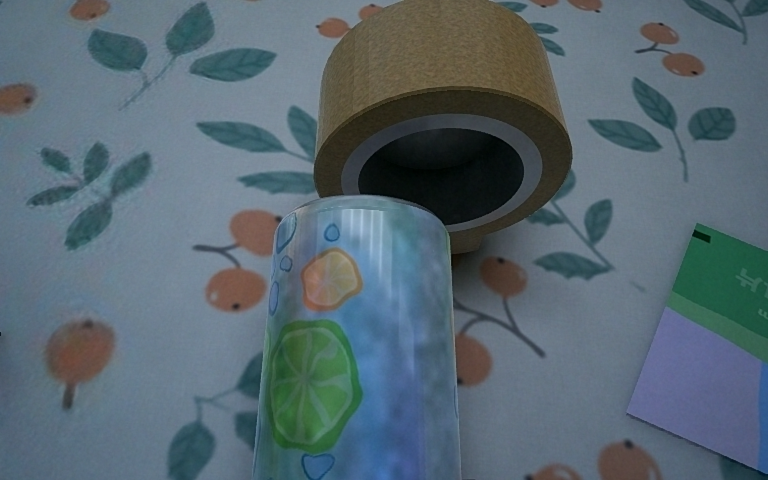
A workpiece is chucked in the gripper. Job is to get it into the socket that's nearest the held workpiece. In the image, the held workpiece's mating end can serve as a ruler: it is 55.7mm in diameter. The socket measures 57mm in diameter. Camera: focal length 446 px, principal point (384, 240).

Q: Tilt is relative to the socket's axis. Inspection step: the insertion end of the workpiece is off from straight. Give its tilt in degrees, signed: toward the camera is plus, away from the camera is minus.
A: 9°
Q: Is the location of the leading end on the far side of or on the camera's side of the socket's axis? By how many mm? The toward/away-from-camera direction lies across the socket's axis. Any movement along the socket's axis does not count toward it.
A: camera's side, 3.2 mm
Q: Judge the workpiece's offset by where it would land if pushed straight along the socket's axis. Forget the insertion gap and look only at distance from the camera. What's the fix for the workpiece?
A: Move it away from the camera.
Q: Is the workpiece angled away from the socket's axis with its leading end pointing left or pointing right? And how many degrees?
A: right, 1°
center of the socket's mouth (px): (439, 185)
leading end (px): (363, 225)
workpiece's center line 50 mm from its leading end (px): (359, 386)
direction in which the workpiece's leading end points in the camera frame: [0.00, -0.94, 0.34]
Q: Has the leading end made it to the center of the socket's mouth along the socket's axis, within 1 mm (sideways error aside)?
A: no
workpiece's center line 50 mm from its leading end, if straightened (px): (360, 382)
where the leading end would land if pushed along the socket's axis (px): (363, 182)
